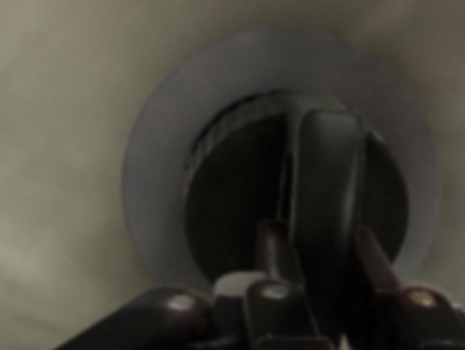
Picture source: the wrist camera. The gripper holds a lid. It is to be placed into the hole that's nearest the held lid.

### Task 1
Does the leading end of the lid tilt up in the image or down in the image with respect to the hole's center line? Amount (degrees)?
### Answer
up, 15°

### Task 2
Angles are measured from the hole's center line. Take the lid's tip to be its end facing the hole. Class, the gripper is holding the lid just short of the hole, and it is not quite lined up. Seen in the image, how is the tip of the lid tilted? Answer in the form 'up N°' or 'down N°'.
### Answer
up 15°

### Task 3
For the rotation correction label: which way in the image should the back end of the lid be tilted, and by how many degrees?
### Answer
Left, 5°

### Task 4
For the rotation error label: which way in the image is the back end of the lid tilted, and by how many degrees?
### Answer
Right, 5°

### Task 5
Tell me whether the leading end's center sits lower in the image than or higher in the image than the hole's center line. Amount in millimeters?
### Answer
higher, 0.5 mm

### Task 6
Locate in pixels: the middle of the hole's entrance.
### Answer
(278, 192)

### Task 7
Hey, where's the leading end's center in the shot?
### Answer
(288, 195)

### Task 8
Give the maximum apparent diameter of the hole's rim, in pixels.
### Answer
202 px

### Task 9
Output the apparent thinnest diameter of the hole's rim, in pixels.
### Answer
199 px

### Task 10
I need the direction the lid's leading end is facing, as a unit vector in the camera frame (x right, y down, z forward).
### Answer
[-0.02, -0.40, 0.91]

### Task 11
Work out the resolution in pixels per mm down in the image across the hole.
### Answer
2.8

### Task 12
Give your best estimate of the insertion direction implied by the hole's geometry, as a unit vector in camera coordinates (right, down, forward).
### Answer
[0.07, -0.15, 0.99]

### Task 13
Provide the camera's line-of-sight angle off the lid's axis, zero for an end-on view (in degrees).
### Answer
23°

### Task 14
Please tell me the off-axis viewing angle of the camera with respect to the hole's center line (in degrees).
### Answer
7°

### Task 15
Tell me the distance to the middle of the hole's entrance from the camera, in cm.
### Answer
22.8 cm

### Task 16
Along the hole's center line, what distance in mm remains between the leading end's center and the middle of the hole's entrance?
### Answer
Unclear when looking along the axis: probably 9 to 33 mm. A look from the side would settle it.

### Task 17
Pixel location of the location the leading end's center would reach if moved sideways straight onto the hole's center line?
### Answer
(279, 196)

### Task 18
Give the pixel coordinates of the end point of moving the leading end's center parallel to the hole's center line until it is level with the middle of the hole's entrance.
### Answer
(287, 191)
